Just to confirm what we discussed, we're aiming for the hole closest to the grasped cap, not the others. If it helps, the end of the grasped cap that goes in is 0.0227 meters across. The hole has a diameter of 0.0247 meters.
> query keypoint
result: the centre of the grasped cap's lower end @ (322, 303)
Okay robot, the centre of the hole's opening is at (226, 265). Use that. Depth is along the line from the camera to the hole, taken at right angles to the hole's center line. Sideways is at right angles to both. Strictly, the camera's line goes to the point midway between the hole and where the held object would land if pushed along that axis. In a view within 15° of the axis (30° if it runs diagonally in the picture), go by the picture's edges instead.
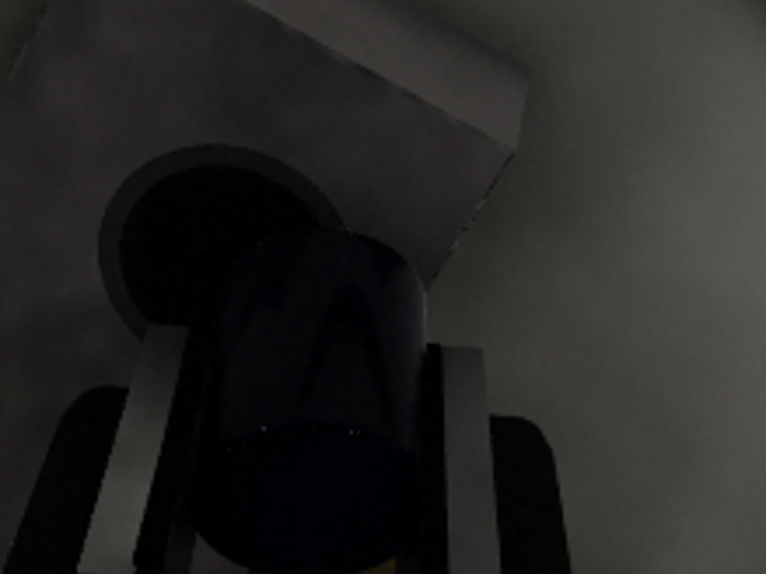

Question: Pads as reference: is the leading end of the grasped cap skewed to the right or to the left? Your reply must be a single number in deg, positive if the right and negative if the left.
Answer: -1.9
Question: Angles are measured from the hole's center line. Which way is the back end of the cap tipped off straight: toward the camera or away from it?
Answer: The back end is tipped away from the camera.
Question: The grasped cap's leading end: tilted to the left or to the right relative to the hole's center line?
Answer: Left
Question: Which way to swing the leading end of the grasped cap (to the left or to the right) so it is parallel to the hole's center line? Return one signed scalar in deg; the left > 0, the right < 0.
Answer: -13.6
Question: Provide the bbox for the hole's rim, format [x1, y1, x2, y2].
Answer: [119, 165, 333, 360]
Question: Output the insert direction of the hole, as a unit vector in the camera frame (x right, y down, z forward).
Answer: [0.09, -0.31, 0.95]
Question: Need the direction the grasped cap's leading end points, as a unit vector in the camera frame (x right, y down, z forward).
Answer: [-0.05, -0.56, 0.83]
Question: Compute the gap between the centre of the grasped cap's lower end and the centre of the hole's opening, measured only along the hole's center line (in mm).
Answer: 7
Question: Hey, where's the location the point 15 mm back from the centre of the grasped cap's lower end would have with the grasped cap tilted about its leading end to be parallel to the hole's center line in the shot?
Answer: (292, 380)
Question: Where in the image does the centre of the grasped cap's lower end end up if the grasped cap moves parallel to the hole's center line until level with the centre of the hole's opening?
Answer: (334, 273)
